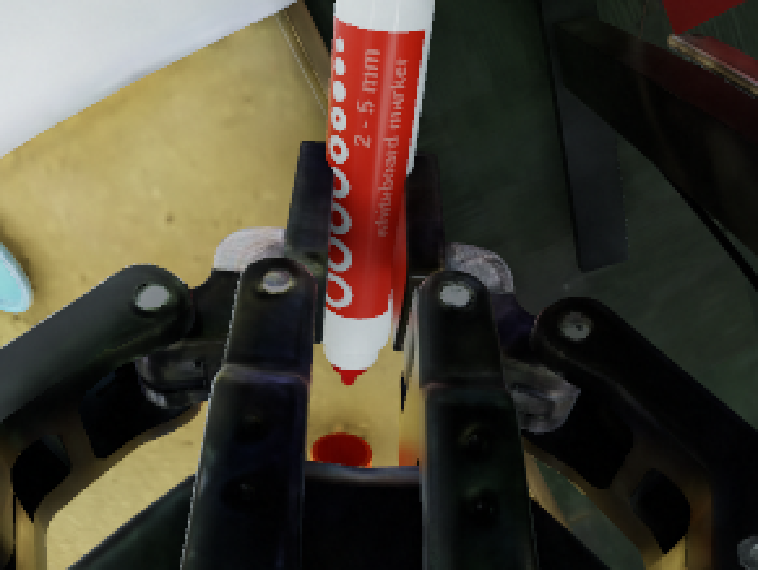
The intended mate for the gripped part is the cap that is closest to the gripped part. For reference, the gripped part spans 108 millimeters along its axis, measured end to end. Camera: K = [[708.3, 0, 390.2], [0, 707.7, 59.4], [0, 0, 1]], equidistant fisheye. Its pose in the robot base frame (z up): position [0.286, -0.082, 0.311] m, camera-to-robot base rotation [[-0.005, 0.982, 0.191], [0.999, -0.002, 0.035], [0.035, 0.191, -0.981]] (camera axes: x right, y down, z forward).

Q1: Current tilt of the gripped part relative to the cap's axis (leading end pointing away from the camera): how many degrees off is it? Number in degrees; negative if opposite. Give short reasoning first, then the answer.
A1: If it were straight, the gripped part would be seen about 53° from end-on
It's seen about 45° from end-on
Its rear end leans 53 - 45 = 8° closer to the camera, so its leading end points farther from the camera
Answer: +8
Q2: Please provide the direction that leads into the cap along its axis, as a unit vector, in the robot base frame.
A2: [1.00, -0.08, 0.00]
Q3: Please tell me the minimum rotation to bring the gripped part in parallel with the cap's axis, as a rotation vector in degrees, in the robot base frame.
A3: [-1, -7, 1]
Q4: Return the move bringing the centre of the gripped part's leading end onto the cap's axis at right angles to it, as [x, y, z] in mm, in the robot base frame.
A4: [0.0, -0.2, -4.0]
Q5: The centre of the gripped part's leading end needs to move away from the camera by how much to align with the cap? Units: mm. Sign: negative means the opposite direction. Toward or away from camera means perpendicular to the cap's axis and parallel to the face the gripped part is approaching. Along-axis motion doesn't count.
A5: +4.0
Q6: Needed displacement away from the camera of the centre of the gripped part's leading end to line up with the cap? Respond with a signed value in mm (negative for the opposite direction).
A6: +4.0
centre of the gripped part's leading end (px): [348, 381]
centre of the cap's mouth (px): [342, 451]
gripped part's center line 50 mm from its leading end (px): [364, 207]
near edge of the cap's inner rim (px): [340, 468]
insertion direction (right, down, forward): [-0.08, 0.98, 0.19]
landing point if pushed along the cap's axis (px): [342, 461]
